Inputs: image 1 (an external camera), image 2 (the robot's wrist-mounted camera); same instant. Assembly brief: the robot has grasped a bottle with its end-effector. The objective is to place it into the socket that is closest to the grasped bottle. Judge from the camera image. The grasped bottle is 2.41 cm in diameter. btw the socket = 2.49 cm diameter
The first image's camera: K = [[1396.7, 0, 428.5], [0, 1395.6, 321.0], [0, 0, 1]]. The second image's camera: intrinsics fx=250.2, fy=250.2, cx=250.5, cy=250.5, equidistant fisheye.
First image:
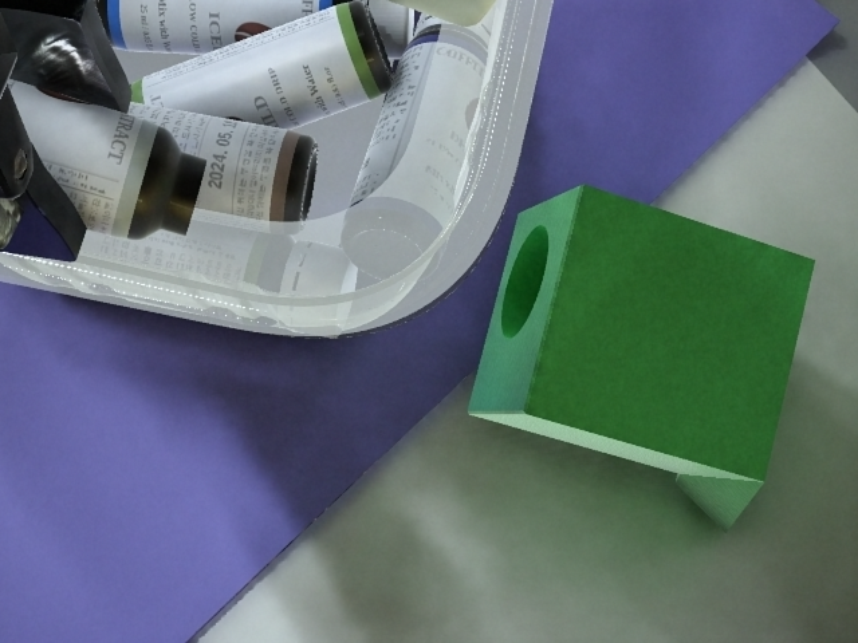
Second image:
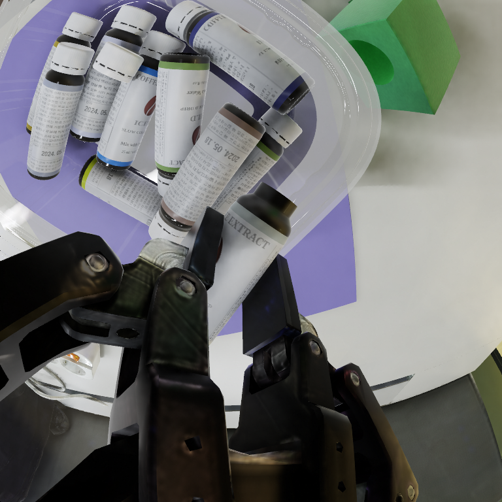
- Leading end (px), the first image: [196, 197]
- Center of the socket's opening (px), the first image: [524, 281]
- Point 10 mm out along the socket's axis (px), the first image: [480, 268]
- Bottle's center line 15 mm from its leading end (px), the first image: [121, 176]
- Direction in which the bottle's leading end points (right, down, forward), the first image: [0.94, 0.27, 0.21]
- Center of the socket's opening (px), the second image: [366, 63]
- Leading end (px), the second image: [279, 194]
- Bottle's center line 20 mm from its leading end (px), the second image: [247, 239]
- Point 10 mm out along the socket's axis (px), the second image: [356, 76]
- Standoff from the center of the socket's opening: 70.0 mm
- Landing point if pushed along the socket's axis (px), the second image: [369, 69]
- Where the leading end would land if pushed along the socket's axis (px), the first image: [519, 296]
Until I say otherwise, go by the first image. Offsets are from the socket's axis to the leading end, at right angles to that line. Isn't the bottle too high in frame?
No
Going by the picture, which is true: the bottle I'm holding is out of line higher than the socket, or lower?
lower
